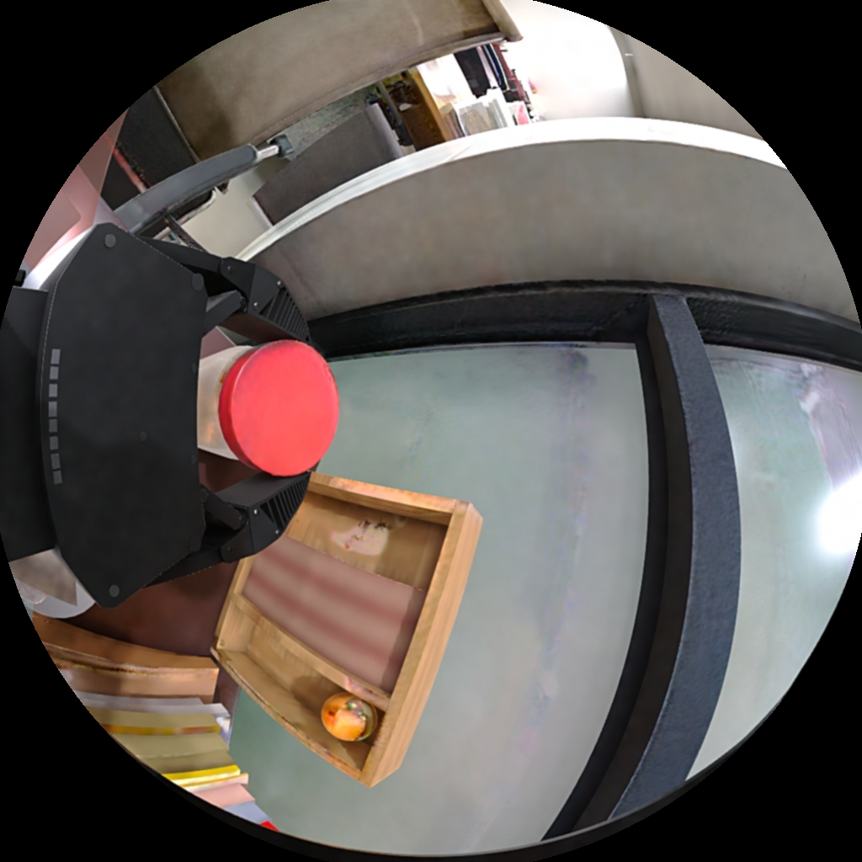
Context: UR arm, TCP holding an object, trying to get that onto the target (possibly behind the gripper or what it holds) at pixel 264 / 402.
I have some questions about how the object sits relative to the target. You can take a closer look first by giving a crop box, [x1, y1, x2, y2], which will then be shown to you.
[160, 300, 380, 520]
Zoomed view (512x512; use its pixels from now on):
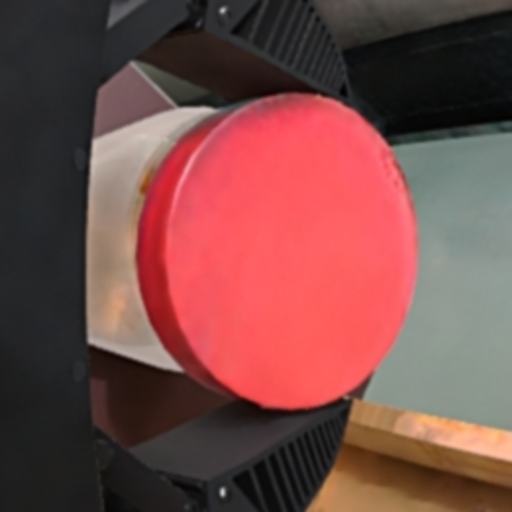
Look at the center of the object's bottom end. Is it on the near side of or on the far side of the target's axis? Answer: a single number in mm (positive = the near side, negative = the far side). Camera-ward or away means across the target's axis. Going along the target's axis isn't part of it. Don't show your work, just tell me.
-3.8
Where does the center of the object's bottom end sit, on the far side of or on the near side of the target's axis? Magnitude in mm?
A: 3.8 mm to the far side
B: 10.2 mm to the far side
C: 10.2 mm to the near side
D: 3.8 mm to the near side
A
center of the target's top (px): (243, 238)
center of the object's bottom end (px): (271, 251)
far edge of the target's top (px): (343, 238)
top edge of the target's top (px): (248, 106)
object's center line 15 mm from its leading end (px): (306, 251)
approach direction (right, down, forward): [-0.88, -0.06, 0.47]
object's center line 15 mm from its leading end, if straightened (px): (306, 251)
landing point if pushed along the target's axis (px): (255, 250)
